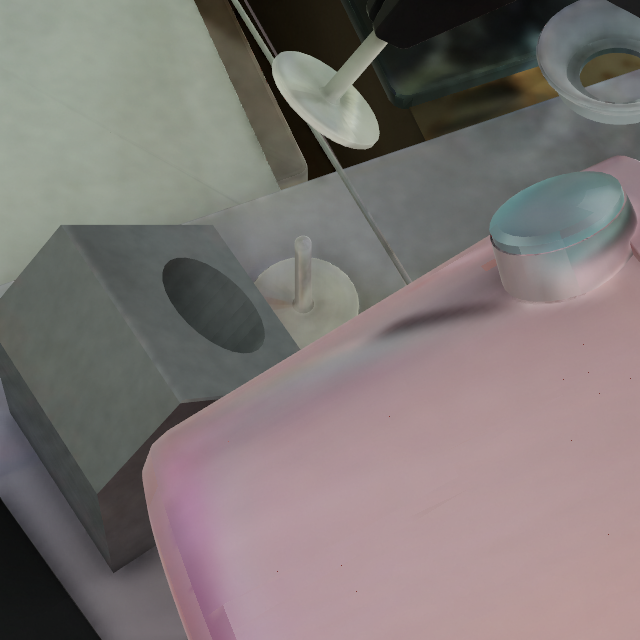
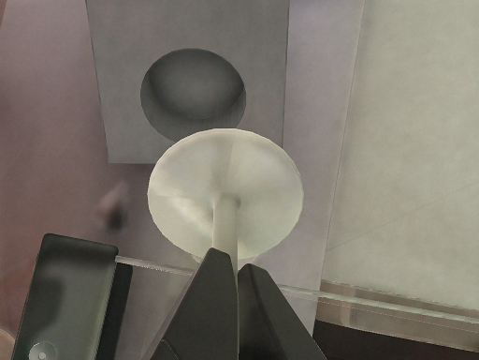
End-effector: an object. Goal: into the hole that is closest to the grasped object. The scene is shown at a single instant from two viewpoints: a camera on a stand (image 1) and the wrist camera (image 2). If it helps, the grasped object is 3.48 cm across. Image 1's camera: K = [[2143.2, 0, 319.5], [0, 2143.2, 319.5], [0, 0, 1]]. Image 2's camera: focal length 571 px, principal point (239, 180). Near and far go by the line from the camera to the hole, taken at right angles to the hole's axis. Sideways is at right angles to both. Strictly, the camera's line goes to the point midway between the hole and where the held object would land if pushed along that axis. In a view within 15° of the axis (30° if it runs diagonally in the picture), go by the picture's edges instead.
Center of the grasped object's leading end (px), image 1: (323, 102)
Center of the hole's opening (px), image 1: (214, 304)
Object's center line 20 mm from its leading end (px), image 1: (369, 49)
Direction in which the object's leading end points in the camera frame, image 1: [-0.60, 0.65, 0.46]
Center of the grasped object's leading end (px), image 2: (225, 196)
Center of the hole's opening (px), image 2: (193, 99)
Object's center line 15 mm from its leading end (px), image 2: (225, 237)
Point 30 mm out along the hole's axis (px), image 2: (186, 142)
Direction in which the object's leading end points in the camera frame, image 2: [-0.01, -0.54, 0.84]
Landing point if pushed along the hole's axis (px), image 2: (229, 77)
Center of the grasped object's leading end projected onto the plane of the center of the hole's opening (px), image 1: (174, 273)
